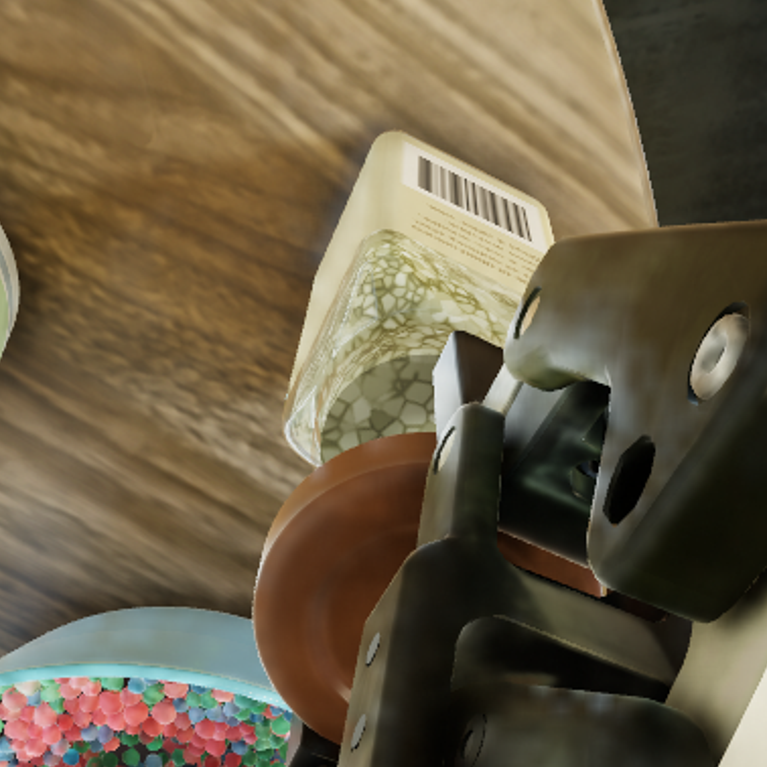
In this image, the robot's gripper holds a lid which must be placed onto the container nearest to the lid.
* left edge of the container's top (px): (308, 459)
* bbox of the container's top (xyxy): [311, 350, 544, 558]
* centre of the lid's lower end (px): (427, 584)
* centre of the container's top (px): (428, 459)
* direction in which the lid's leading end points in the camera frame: [-0.06, -0.50, 0.87]
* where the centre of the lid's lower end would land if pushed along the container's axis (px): (426, 471)

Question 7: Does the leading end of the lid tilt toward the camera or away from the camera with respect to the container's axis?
away

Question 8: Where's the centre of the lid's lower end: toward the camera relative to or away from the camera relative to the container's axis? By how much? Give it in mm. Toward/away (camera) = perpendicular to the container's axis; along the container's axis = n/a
away, 2.1 mm

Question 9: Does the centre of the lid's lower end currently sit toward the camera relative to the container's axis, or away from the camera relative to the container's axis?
away
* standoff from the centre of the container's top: 31.1 mm

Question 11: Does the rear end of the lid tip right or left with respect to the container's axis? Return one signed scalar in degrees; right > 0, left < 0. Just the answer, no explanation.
1

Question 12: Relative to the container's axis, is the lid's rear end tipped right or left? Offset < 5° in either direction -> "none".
none
